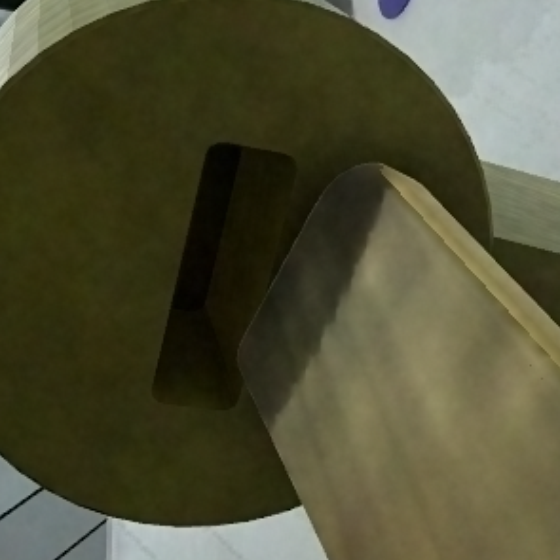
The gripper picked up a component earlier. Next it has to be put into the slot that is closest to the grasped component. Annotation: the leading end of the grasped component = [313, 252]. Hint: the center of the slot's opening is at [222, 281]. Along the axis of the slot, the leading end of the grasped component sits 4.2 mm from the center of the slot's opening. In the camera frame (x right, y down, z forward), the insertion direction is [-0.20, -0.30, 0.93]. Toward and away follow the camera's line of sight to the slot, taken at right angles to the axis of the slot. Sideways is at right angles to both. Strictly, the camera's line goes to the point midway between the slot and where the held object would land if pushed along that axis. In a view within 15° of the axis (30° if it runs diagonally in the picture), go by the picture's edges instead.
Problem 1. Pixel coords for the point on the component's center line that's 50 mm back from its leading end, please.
[491, 534]
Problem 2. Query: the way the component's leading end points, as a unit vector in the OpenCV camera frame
[-0.22, -0.35, 0.91]
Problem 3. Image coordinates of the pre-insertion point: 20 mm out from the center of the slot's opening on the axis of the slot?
[253, 360]
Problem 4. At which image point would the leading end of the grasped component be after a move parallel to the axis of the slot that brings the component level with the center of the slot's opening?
[304, 238]
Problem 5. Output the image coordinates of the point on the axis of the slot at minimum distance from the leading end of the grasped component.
[228, 296]
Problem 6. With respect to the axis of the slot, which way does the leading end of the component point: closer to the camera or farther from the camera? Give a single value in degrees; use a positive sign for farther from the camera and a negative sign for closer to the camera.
-3
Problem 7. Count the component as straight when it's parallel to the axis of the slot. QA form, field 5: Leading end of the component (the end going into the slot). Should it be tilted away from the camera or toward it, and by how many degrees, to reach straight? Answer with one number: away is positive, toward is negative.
3°
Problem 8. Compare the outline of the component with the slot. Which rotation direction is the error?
Clockwise
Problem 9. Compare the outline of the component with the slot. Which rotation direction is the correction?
Counterclockwise
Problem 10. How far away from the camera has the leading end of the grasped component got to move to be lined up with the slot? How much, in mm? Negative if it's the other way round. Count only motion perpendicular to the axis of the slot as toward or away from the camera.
0
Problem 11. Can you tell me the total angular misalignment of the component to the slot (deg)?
3°
